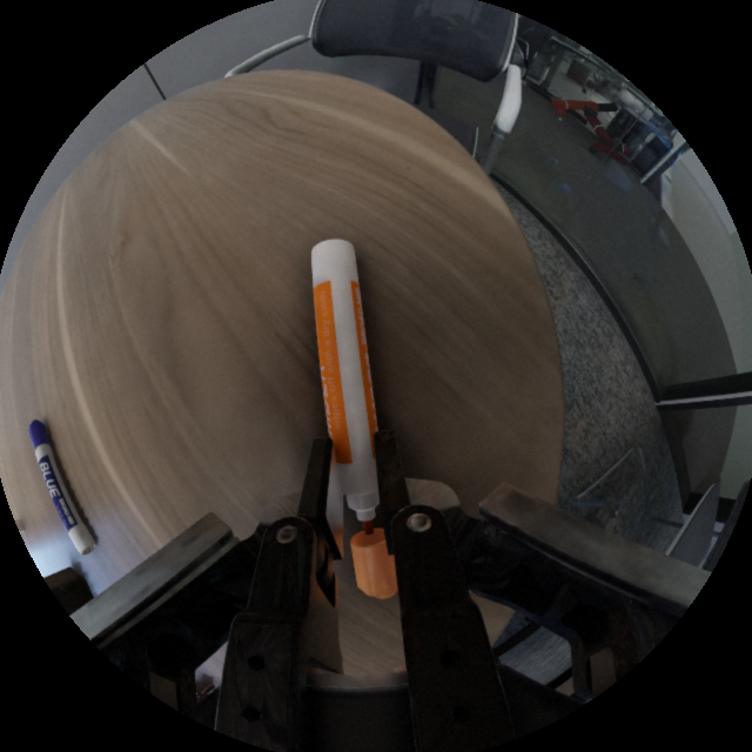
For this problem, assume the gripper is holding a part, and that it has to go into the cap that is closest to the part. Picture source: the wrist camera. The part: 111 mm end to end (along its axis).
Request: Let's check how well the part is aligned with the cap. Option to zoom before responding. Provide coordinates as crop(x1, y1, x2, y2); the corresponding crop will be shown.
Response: crop(310, 440, 430, 560)
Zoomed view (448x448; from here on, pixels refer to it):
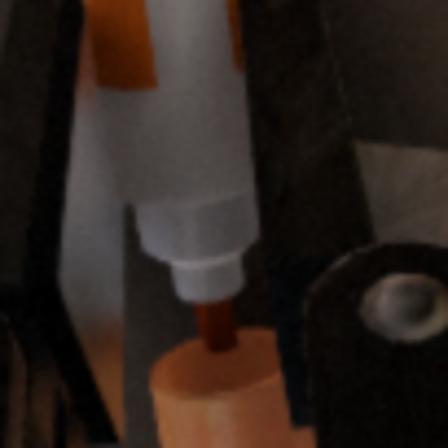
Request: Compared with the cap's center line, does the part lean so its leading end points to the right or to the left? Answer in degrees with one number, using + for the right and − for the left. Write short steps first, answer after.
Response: Leading end at (219, 344)
30 mm back along its center line: (176, 77)
If it were straight, that would be at (156, 76)
The difference has a component of 18.9 px to the right
At about 10.31 px/mm, that's 18.9 / 10.31 = 1.8 mm
Its tail end leans asin(1.8 / 30) = 3° that way, so its leading end points to the left
Final answer: -3
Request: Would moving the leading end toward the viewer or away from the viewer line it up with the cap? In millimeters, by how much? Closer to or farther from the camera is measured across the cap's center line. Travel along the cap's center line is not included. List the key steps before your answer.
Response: Leading end at (219, 344), cap at (226, 361)
Gap along the axis ≈ 0.7 mm
Pushed straight in, it lands at (220, 350)
Its miss has a component of 12.5 px away from the viewer
Scale that way ≈ 4.09 px/mm
Offset = 12.5 / 4.09 = 3.1 mm
Final answer: Toward, 3.1 mm
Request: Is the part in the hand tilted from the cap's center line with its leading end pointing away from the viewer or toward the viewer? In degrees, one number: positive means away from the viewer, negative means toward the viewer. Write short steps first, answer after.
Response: If it were straight, the part would be seen about 65° from end-on
It's seen about 61° from end-on
Its tail end leans 65 - 61 = 4° toward the viewer, so its leading end points away from the viewer
Final answer: 4
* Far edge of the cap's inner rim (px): (219, 336)
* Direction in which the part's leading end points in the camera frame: [0.13, 0.99, -0.07]
